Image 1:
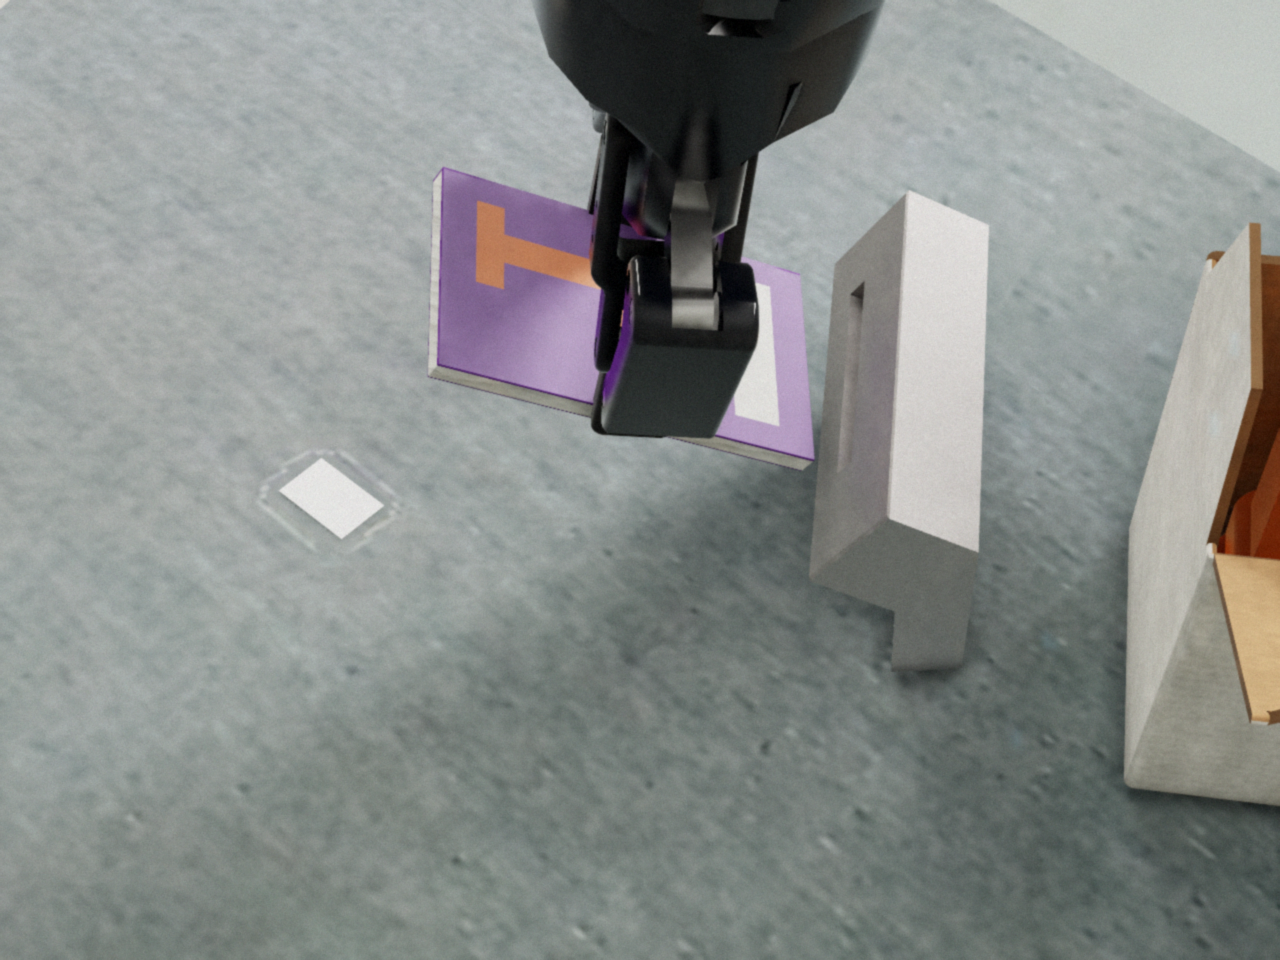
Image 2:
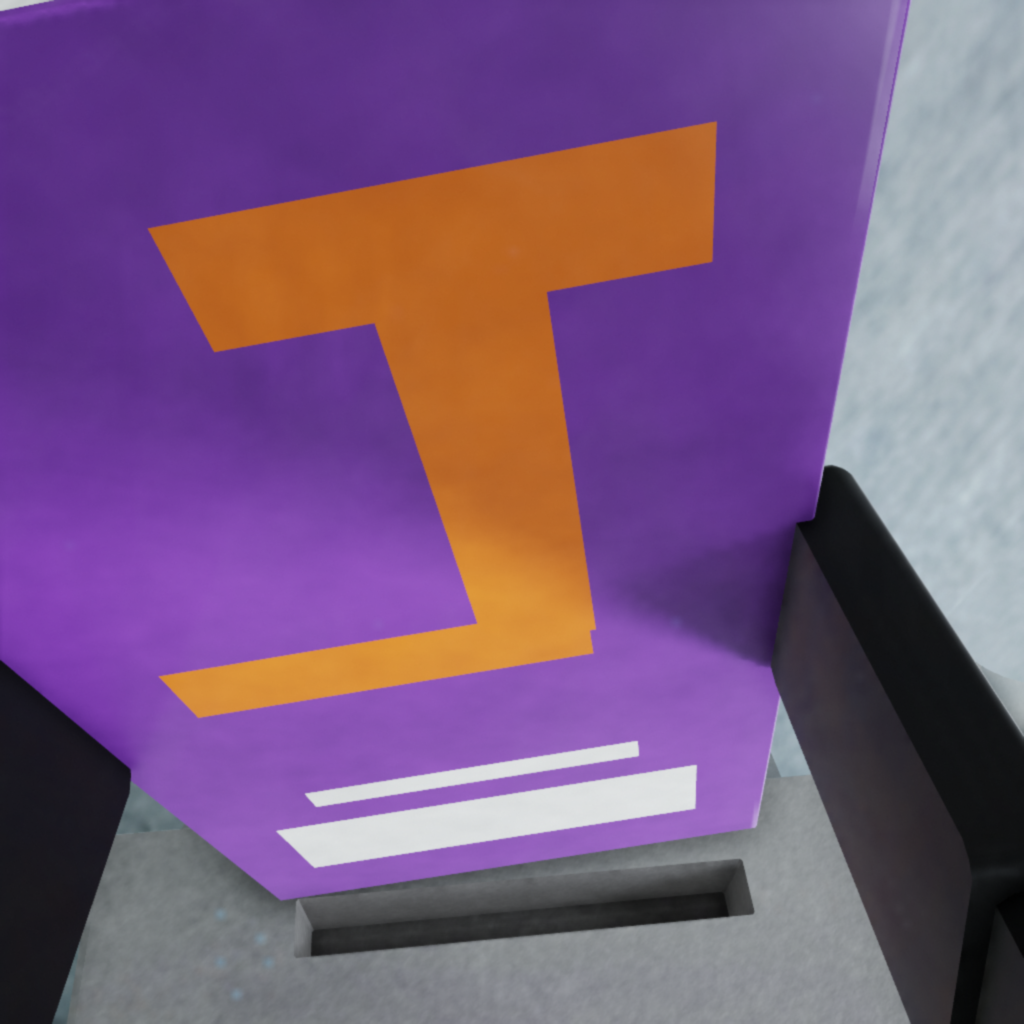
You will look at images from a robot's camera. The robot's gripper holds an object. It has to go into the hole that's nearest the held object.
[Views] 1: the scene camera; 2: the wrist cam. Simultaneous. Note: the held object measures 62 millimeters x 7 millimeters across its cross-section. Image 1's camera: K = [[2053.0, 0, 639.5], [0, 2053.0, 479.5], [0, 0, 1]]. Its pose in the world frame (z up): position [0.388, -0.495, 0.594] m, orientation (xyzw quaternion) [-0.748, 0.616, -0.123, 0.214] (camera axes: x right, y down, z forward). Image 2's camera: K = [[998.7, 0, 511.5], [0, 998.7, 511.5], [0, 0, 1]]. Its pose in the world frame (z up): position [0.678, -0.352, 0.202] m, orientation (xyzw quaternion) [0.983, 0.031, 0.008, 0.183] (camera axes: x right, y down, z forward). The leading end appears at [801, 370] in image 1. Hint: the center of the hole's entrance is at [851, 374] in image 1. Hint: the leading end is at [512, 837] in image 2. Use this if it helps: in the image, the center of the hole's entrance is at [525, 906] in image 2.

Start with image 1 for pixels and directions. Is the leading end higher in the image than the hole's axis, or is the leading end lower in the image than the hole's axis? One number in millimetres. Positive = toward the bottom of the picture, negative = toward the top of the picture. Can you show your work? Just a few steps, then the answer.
Leading end at [801, 370], hole at [851, 374]
Gap along the axis ≈ 13.5 mm
Pushed straight in, it lands at [842, 386]
Its miss has a component of 14.7 px toward the bottom of the picture
Scale that way ≈ 3.54 px/mm
Offset = 14.7 / 3.54 = 4.2 mm
Answer: 4.2

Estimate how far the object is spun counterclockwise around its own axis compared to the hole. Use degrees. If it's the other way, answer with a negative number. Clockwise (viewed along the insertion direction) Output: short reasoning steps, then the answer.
Across its leading end, its midline runs from [794, 279] to [808, 466]
Matched to the hole, that would run from [794, 278] to [807, 466]
So it's rolled about 1° counterclockwise
Answer: 1

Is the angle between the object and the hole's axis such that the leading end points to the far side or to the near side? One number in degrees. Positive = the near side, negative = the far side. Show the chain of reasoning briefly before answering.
If it were straight, the object would be seen about 68° from end-on
It's seen about 61° from end-on
Its tail end leans 68 - 61 = 7° to the near side, so its leading end points to the far side
Answer: -7

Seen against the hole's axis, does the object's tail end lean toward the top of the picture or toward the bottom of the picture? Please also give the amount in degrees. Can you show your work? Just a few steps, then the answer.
Leading end at [801, 370]
50 mm back along its center line: [645, 327]
If it were straight, that would be at [643, 307]
The difference has a component of 17.5 px toward the bottom of the picture
At about 3.68 px/mm, that's 17.5 / 3.68 = 4.8 mm
Its tail end leans asin(4.8 / 50) = 6° that way, so its leading end points toward the top of the picture
Answer: down, 6°

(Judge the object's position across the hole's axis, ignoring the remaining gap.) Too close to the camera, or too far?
Too far.
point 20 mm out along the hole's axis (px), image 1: [790, 350]
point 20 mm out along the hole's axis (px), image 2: [528, 855]
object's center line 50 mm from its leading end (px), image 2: [435, 664]
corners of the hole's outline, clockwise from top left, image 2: [296, 899], [742, 858], [755, 914], [293, 958]
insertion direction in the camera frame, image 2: [-0.01, 0.62, 0.78]
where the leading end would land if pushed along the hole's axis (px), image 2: [511, 872]

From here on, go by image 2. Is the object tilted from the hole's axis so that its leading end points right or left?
right

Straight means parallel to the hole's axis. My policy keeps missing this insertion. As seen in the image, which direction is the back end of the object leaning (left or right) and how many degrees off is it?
Left, 8 degrees
